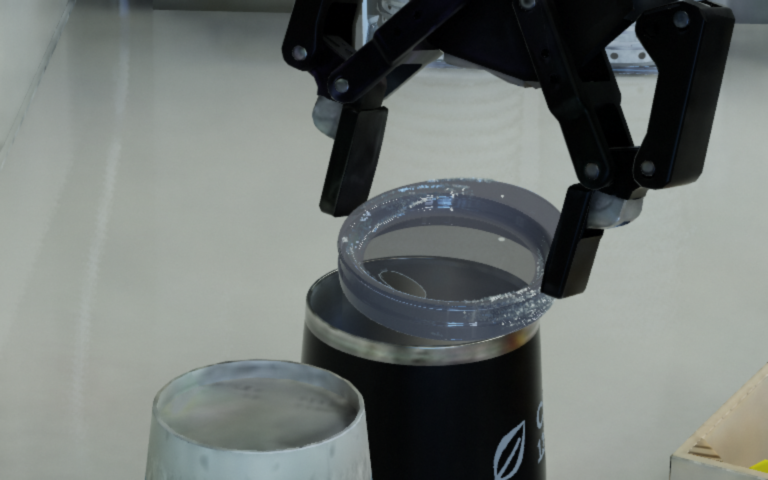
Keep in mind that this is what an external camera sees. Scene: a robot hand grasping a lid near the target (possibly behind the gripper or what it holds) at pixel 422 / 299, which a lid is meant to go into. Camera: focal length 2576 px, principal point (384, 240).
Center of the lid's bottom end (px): (449, 281)
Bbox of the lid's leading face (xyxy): [339, 224, 557, 343]
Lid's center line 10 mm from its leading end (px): (451, 256)
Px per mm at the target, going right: 3.0
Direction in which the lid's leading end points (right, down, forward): [-0.04, 0.85, 0.53]
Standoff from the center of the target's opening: 8.5 mm
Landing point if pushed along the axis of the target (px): (448, 305)
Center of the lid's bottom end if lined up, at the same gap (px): (423, 276)
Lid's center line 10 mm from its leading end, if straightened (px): (450, 254)
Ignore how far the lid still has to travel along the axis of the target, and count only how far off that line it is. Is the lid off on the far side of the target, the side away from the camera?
No
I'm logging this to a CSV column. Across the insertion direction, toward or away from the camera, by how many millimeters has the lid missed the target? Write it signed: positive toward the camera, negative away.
3.8
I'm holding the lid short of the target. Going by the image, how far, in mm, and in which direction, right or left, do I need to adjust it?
8.9 mm, left
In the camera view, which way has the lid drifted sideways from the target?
To the right
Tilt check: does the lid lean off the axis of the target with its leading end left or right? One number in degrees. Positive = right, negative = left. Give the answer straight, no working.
-1.5
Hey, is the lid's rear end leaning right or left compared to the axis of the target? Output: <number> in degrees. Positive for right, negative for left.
1.5
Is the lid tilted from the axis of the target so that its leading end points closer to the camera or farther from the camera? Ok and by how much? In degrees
10.2° farther
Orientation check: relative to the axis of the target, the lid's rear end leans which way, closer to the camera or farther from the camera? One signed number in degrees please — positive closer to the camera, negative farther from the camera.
10.2
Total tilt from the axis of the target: 10.3°
